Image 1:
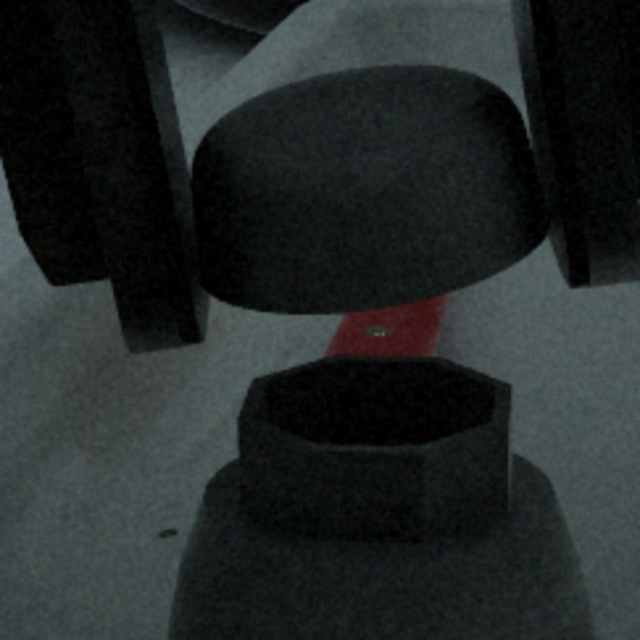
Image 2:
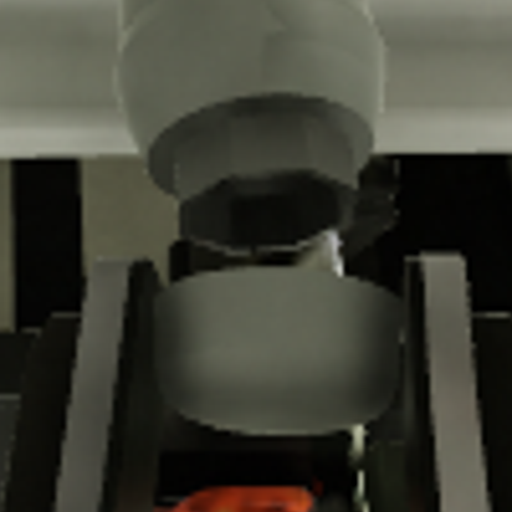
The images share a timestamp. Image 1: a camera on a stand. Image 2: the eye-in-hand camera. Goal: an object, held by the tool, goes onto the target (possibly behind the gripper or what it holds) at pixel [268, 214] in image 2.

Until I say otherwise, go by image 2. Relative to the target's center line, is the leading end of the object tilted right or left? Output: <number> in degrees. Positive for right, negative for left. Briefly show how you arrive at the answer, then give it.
Leading end at x=278, y=311
10 mm back along its center line: x=276, y=393
If it were straight, that would be at x=288, y=391
The difference has a component of 11.9 px left
At about 8.42 px/mm, that's 11.9 / 8.42 = 1.4 mm
Its back end leans asin(1.4 / 10) = 8° that way, so its leading end points right
So: 8
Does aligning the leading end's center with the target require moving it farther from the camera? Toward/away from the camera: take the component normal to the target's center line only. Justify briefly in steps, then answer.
Image 2: leading end at x=278, y=311, target at x=268, y=214
Image 1: leading end at x=372, y=241, target at x=376, y=401
Let g be the gap along the axis, d the offset away from image 2's camera, and s the offset to the right in image 2
s ≈ -0.1 mm
In image 2 it looks 12.0 mm out along the axis: 0.89 g + 0.45 d = 12.0
In image 1 it looks 13.9 mm out along the axis: 0.93 g - 0.36 d + 0.01 s = 13.9
Solving: g = 14.3 mm, d = -1.6 mm
So: Yes
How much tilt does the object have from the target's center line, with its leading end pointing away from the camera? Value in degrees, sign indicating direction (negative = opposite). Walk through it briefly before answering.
Leading end at x=278, y=311
10 mm back along its center line: x=276, y=393
If it were straight, that would be at x=288, y=391
The difference has a component of 1.4 px farther from the camera
At about 2.62 px/mm, that's 1.4 / 2.62 = 0.5 mm
Its back end leans asin(0.5 / 10) = 3° that way, so its leading end points closer to the camera
So: -3
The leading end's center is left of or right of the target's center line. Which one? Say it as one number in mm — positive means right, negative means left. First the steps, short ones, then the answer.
Leading end at x=278, y=311, target at x=268, y=214
Gap along the axis ≈ 14.3 mm
Pushed straight on, it lands at x=266, y=209
Its miss has a component of 1.0 px left
Scale that way ≈ 7.62 px/mm
Offset = 1.0 / 7.62 = 0.1 mm
So: -0.1
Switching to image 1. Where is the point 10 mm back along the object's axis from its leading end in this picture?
x=353, y=134
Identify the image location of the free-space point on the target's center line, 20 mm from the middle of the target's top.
x=373, y=183
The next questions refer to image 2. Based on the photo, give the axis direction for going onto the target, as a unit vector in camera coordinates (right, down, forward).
[-0.10, -0.84, 0.54]
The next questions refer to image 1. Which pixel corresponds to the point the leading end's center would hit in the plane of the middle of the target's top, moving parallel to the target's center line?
x=374, y=394
